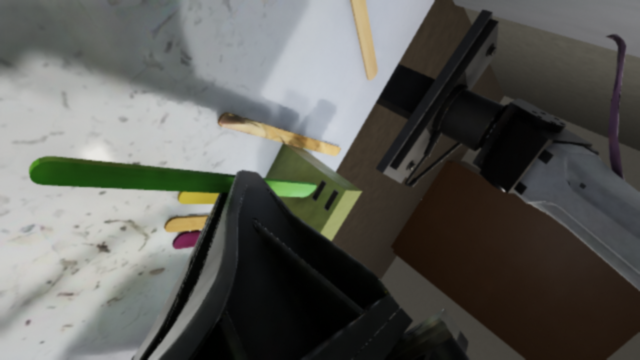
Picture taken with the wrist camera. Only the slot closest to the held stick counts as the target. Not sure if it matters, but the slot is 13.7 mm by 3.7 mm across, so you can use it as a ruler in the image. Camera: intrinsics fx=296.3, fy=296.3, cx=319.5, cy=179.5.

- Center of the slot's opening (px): [319, 190]
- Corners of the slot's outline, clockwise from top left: [322, 180], [326, 183], [316, 200], [312, 197]
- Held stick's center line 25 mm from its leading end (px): [288, 188]
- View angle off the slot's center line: 32.4 degrees
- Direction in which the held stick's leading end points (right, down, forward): [0.51, 0.07, 0.86]
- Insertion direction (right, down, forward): [0.53, 0.06, 0.84]
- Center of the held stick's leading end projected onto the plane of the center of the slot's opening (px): [318, 190]
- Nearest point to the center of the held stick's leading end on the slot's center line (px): [313, 190]

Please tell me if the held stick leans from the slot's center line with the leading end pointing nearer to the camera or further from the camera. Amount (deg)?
1.3 degrees further

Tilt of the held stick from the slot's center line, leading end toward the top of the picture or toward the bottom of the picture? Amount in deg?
0.9 degrees down

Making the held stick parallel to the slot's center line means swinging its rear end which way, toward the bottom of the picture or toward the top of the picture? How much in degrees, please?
0.9 degrees down

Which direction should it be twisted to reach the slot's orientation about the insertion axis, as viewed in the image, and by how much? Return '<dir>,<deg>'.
counterclockwise,16.3

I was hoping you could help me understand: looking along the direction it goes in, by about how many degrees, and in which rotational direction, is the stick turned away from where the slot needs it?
16.3° clockwise
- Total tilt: 1.6 degrees
